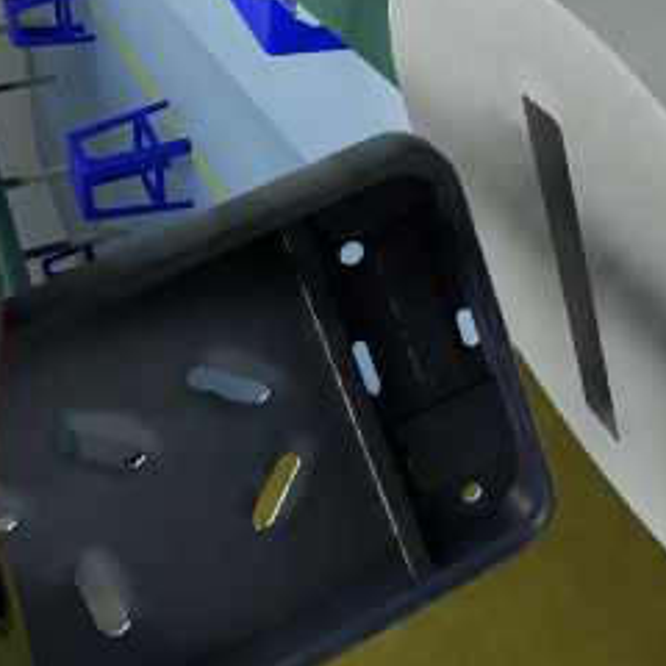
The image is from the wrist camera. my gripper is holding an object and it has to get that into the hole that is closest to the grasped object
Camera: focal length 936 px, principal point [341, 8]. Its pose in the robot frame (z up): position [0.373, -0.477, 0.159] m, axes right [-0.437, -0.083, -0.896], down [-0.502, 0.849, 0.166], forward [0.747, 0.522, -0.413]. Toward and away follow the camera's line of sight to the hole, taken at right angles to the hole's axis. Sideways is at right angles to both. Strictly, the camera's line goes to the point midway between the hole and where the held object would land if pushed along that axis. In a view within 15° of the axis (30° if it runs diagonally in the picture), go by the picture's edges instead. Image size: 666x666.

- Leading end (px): [501, 327]
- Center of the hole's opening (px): [575, 286]
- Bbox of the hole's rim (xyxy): [520, 91, 620, 445]
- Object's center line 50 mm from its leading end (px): [202, 479]
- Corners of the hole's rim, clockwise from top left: [520, 91], [560, 124], [620, 445], [586, 405]
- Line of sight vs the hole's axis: 72.6°
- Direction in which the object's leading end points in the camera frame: [0.90, -0.37, 0.22]
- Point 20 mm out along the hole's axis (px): [471, 349]
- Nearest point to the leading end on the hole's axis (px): [500, 331]
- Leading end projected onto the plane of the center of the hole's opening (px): [576, 282]
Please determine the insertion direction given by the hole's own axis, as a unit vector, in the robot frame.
[0.00, -0.31, -0.95]
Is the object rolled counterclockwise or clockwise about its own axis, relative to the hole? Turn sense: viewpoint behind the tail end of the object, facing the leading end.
Counterclockwise
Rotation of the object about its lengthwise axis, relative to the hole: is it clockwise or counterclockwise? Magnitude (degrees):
Counterclockwise, 15.2°
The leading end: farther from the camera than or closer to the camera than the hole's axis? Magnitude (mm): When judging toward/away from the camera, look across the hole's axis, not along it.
Closer, 2 mm
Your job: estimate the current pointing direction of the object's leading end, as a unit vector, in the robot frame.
[-0.05, -0.27, -0.96]
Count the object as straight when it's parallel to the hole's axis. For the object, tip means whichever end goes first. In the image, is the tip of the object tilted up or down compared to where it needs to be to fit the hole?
down
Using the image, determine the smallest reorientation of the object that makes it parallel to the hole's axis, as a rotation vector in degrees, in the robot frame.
[-2, -3, 1]
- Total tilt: 3.7°
